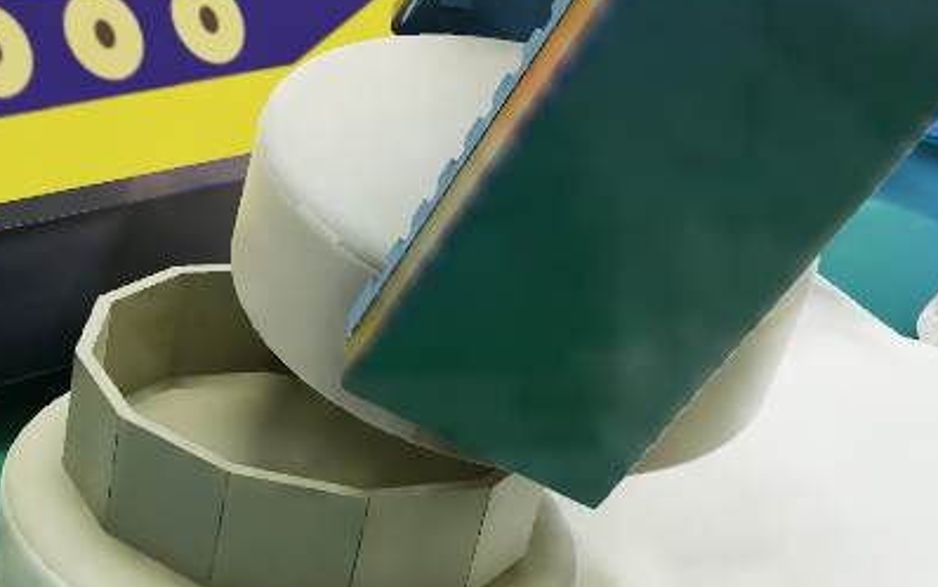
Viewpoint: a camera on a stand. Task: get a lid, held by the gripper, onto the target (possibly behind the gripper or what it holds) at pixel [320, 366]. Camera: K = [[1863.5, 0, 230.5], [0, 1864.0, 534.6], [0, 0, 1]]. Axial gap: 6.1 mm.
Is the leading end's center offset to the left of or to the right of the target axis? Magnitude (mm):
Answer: Right, 15 mm

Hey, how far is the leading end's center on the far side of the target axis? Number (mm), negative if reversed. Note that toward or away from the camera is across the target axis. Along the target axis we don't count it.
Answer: 8

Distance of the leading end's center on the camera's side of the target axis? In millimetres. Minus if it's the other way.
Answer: -8

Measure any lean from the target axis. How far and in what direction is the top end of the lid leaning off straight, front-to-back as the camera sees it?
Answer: 8° toward the camera

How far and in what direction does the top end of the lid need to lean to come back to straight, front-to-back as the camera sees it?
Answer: 8° away from the camera

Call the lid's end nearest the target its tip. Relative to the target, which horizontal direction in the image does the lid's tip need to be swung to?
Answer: Right

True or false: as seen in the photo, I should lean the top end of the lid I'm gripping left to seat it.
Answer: True
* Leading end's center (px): (498, 307)
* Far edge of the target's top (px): (349, 271)
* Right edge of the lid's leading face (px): (766, 375)
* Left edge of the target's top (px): (84, 315)
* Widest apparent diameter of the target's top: 483 px
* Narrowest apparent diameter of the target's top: 219 px
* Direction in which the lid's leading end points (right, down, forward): [-0.17, 0.74, 0.65]
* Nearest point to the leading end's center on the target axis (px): (331, 308)
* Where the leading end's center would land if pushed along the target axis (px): (484, 363)
